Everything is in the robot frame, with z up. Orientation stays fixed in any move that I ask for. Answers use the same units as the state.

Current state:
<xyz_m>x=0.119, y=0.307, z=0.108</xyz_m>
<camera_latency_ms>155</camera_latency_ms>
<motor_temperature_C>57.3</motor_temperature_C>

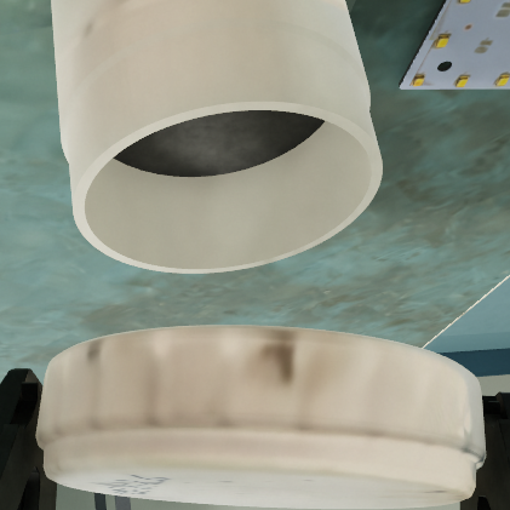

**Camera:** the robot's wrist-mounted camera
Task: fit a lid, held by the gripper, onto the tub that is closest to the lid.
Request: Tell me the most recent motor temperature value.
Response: 57.3 C

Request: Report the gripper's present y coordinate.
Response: 0.307 m

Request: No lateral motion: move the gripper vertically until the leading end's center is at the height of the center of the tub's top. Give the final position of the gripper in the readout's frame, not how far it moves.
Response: x=0.119, y=0.307, z=0.073

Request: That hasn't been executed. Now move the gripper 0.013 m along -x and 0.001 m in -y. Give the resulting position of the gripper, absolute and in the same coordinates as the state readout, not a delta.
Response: x=0.106, y=0.306, z=0.108
